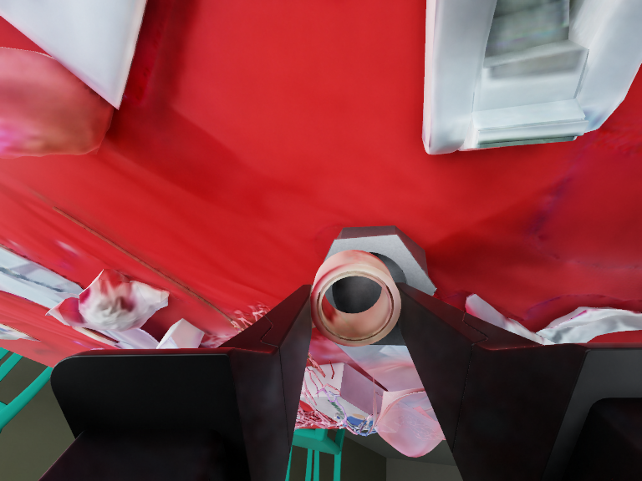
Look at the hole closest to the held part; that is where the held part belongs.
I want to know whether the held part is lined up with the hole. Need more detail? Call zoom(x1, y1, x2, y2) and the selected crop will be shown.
zoom(260, 190, 430, 360)
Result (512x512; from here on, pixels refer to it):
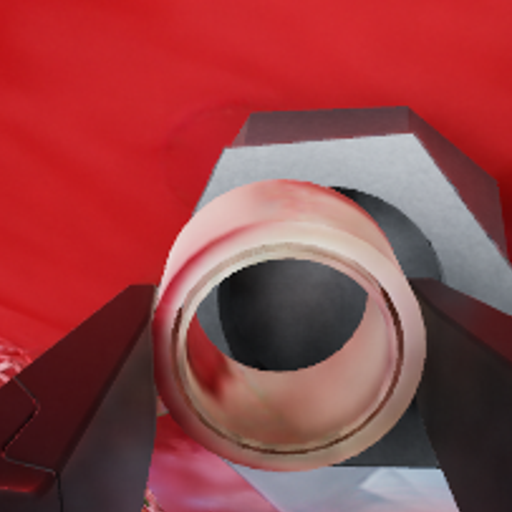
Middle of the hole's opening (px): (329, 302)
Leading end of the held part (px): (279, 291)
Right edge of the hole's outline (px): (452, 307)
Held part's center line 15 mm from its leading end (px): (285, 342)
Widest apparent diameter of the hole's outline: 238 px
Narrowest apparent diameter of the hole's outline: 226 px
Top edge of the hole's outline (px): (329, 185)
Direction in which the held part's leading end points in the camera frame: [0.07, -0.27, 0.96]
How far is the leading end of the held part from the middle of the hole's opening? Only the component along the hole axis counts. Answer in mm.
Hard to tell when looking along the axis: about 1 to 14 mm. A look from the side would settle it.
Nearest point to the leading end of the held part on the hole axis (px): (326, 312)
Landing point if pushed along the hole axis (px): (285, 283)
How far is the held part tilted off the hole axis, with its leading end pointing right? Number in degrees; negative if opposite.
-9
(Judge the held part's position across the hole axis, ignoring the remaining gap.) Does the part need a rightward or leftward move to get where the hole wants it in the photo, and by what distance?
Rightward, 7.1 mm
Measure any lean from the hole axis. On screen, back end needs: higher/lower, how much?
Higher, 16°
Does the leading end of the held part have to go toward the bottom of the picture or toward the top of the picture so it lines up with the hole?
Down
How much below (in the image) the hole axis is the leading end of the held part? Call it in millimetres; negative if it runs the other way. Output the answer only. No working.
-2.8
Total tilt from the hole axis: 19°
